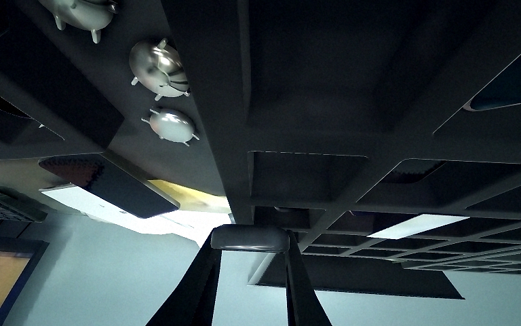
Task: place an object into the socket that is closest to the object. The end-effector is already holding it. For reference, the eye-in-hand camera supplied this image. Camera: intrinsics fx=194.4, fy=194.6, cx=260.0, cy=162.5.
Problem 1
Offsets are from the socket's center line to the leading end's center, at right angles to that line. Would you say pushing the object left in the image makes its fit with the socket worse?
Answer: Yes
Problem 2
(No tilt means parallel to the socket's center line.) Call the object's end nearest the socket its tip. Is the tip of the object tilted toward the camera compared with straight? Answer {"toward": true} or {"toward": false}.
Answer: {"toward": true}
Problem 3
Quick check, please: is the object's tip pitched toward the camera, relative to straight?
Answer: Yes
